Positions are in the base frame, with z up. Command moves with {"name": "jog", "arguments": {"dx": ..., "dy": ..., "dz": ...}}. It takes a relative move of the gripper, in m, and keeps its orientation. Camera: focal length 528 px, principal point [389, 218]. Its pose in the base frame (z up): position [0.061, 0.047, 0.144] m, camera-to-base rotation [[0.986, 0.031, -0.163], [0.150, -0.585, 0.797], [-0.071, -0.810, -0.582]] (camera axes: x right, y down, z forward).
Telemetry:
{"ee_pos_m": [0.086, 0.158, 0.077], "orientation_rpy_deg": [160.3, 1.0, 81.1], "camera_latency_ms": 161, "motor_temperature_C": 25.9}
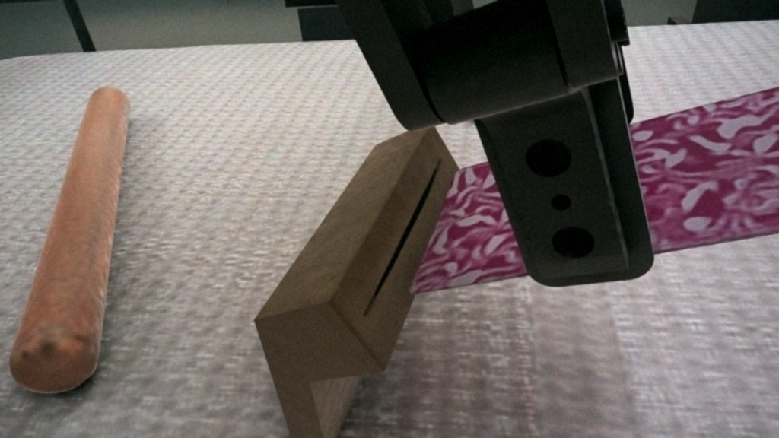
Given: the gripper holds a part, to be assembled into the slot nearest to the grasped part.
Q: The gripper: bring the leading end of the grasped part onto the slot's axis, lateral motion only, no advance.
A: {"name": "jog", "arguments": {"dx": -0.001, "dy": 0.000, "dz": 0.002}}
